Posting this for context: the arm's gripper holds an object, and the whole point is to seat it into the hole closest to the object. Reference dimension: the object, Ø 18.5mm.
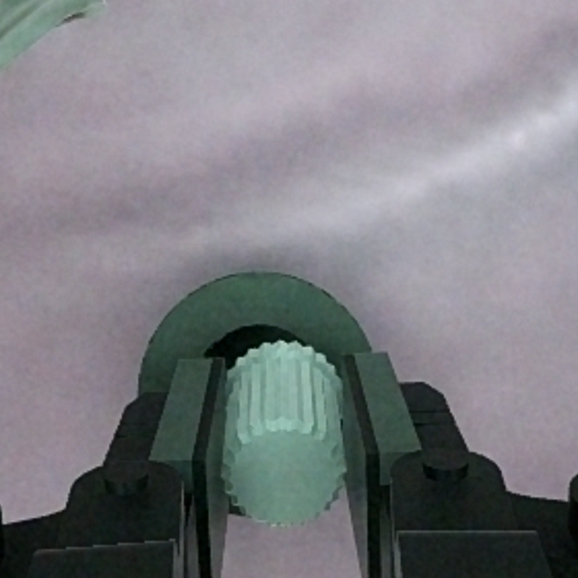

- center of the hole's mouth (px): (259, 392)
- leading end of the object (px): (282, 396)
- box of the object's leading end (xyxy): [221, 339, 343, 450]
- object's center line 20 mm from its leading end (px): (283, 464)
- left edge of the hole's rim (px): (190, 393)
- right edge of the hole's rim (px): (327, 392)
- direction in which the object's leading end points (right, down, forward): [-0.02, -0.28, 0.96]
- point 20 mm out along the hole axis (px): (257, 402)
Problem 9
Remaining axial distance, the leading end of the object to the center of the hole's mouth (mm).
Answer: Hard to tell from nearly end-on: probably 0 to 14 mm. A look from the side would help.
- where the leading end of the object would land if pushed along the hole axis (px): (282, 393)
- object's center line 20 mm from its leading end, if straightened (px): (283, 406)
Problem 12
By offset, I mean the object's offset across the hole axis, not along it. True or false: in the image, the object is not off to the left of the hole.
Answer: True
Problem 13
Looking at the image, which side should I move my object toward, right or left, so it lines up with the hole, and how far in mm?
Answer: Left, 3.7 mm
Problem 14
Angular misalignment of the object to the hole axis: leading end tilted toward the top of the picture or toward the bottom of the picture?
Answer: up
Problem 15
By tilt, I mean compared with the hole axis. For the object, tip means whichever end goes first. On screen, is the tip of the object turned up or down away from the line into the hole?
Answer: up
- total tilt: 23 deg
